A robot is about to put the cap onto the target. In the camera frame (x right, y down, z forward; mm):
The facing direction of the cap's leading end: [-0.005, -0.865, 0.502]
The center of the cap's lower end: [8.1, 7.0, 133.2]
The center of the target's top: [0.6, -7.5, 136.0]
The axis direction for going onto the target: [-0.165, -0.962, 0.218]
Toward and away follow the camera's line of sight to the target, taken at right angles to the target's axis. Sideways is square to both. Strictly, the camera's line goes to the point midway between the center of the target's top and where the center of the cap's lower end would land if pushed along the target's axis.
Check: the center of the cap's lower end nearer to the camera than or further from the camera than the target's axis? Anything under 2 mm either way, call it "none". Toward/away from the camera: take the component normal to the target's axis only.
none

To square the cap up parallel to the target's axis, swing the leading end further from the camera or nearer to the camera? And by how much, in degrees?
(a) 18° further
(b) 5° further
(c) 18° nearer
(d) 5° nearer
c

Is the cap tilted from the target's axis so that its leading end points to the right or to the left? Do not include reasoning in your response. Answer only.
Right

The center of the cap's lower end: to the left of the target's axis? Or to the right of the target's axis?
Right
